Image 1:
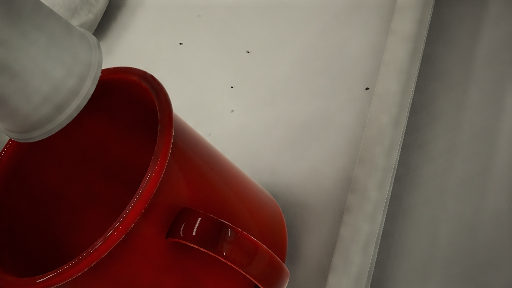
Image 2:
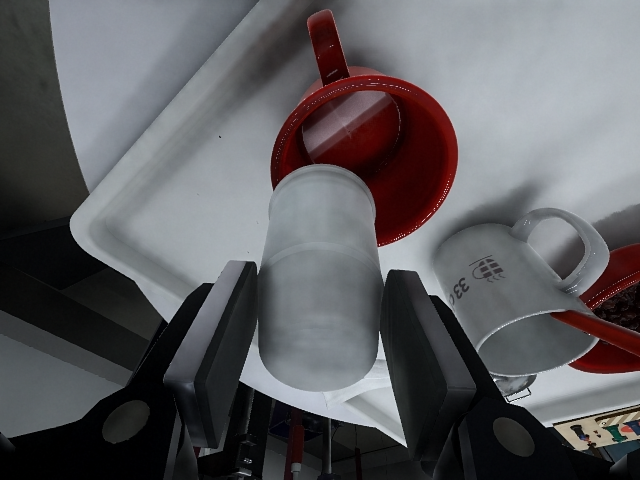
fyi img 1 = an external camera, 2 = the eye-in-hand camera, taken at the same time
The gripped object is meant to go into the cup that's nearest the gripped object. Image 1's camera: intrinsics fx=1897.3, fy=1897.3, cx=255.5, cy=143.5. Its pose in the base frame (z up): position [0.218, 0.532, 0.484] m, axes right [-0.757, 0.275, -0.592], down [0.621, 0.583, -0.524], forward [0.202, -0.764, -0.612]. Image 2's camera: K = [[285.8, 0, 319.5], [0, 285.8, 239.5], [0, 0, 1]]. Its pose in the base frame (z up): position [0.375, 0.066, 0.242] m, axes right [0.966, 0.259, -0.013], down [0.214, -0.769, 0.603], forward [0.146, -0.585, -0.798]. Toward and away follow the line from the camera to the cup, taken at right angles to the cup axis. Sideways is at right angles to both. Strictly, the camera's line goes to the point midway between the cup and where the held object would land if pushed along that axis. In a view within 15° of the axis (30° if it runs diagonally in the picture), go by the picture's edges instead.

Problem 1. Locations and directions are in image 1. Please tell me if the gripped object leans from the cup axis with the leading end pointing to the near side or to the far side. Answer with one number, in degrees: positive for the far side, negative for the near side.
3

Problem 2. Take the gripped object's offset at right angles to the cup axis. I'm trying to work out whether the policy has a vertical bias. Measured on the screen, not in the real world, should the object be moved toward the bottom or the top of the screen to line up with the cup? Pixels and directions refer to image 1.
Bottom

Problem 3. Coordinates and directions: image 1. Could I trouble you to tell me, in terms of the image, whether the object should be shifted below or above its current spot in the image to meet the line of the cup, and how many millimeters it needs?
Below, 20.5 mm
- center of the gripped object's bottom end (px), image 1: (51, 86)
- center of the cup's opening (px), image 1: (66, 173)
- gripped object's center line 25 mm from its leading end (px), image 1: (3, 46)
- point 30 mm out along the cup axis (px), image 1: (8, 128)
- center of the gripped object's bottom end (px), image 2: (321, 214)
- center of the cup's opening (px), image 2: (363, 181)
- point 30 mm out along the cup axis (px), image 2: (370, 213)
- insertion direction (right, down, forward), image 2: [0.01, -0.60, 0.80]
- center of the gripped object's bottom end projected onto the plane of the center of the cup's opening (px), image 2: (322, 187)
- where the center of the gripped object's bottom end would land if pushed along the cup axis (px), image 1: (100, 126)
